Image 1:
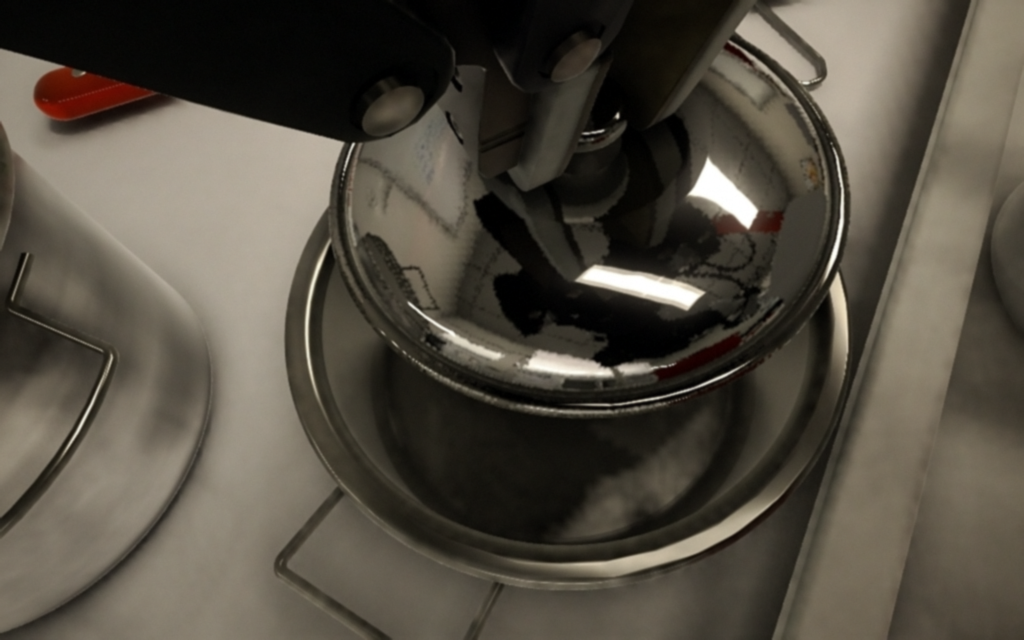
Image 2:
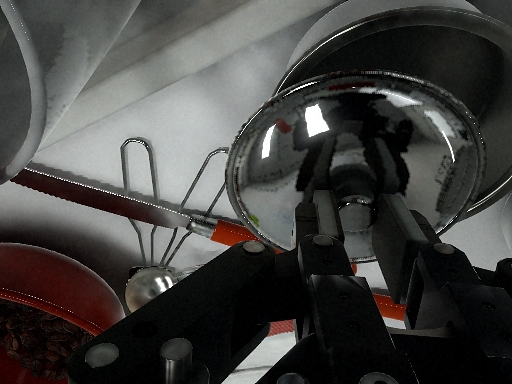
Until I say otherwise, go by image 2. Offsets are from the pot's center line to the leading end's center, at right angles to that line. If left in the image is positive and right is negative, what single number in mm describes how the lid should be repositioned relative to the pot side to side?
-19.3 mm
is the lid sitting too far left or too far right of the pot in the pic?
too far left
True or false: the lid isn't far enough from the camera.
False
